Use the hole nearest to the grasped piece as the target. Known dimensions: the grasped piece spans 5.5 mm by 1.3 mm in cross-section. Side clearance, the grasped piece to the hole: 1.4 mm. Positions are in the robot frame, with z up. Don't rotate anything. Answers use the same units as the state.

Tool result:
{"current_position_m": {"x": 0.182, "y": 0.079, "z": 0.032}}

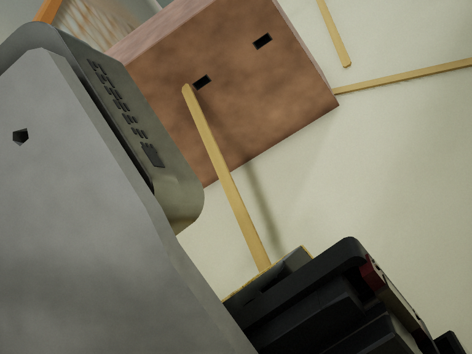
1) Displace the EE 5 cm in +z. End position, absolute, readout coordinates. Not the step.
{"x": 0.182, "y": 0.079, "z": 0.082}
